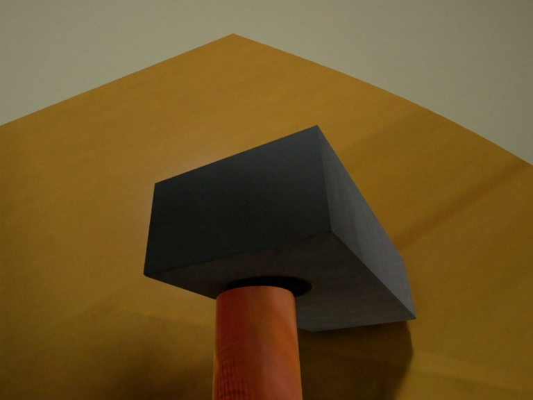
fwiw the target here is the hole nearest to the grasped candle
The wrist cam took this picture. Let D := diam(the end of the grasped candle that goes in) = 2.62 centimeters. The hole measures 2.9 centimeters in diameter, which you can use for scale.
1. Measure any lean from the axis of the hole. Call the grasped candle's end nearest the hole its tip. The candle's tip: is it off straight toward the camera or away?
Away, by 3°.
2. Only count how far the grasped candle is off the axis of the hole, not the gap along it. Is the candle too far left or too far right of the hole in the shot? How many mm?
Left, 4.5 mm
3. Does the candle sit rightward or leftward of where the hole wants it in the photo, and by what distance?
Leftward, 4.5 mm
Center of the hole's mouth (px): (268, 289)
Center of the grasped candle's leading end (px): (255, 298)
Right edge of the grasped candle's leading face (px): (294, 296)
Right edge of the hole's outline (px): (312, 288)
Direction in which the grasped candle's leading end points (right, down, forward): [-0.05, -0.85, 0.52]
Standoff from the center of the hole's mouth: 1.9 mm
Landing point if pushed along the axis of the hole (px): (254, 292)
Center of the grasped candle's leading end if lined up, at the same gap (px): (268, 295)
